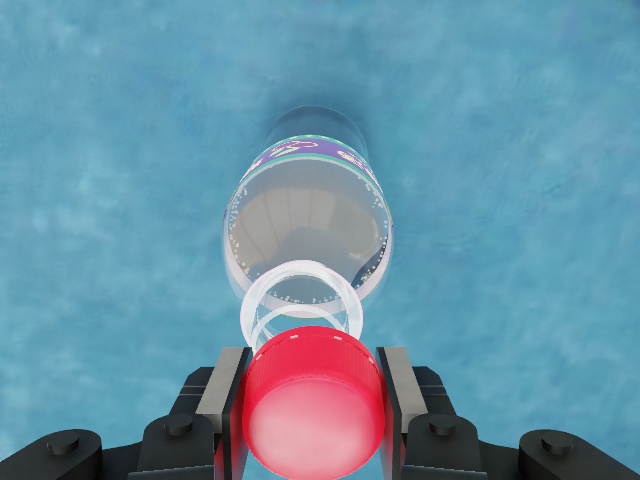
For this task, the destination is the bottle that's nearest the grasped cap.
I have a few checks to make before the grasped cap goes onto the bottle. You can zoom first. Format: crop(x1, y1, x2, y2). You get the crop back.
crop(240, 270, 440, 470)
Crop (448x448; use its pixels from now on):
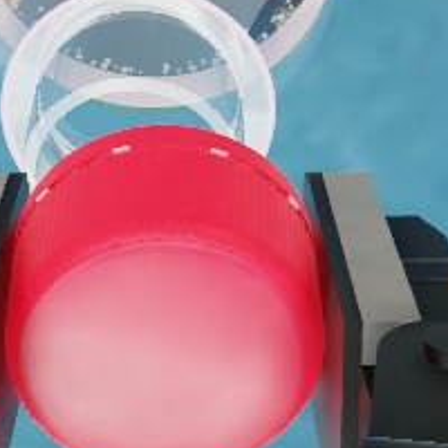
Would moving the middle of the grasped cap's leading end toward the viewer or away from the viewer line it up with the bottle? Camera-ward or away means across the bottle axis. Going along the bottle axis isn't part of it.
Toward
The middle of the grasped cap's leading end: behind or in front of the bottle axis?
Behind
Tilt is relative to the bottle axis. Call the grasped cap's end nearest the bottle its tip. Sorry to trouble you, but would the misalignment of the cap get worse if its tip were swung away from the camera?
No
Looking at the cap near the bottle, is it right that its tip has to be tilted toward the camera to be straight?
No
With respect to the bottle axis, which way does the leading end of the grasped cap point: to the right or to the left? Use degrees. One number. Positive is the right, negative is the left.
-1
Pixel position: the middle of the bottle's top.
(133, 180)
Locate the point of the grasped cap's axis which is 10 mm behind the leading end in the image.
(164, 314)
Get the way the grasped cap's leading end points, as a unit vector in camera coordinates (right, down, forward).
[-0.01, -0.40, 0.92]
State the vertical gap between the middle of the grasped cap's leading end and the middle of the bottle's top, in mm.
11.2
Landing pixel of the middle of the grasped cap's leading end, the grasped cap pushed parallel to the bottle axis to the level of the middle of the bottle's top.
(166, 197)
